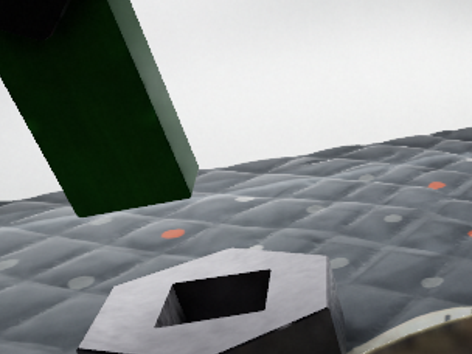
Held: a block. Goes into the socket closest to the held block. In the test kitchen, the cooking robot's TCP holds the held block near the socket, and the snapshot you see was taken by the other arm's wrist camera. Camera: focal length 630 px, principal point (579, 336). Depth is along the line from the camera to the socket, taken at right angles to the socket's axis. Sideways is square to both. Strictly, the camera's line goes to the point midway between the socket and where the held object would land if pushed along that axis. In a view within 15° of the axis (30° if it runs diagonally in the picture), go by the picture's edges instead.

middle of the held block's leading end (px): (143, 192)
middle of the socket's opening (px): (217, 296)
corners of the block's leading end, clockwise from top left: (98, 185), (200, 168), (192, 199), (77, 219)
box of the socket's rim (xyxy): [153, 268, 271, 328]
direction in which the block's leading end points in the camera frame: [0.05, 0.82, 0.58]
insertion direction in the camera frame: [0.01, 0.84, 0.55]
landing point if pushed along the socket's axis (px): (182, 287)
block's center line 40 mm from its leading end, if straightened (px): (83, 42)

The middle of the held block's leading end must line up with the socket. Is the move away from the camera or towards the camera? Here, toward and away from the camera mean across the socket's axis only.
towards

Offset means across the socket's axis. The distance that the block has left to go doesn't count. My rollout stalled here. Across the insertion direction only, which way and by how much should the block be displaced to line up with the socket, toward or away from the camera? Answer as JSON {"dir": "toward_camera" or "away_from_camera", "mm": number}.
{"dir": "toward_camera", "mm": 13.0}

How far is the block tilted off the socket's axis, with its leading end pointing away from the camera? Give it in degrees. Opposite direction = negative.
0

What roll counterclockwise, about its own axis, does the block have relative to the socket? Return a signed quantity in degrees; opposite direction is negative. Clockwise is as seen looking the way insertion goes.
+3

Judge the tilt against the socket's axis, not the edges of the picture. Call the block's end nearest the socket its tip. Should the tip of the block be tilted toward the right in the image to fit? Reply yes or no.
no

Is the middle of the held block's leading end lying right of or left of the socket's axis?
left

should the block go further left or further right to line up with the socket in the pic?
further right
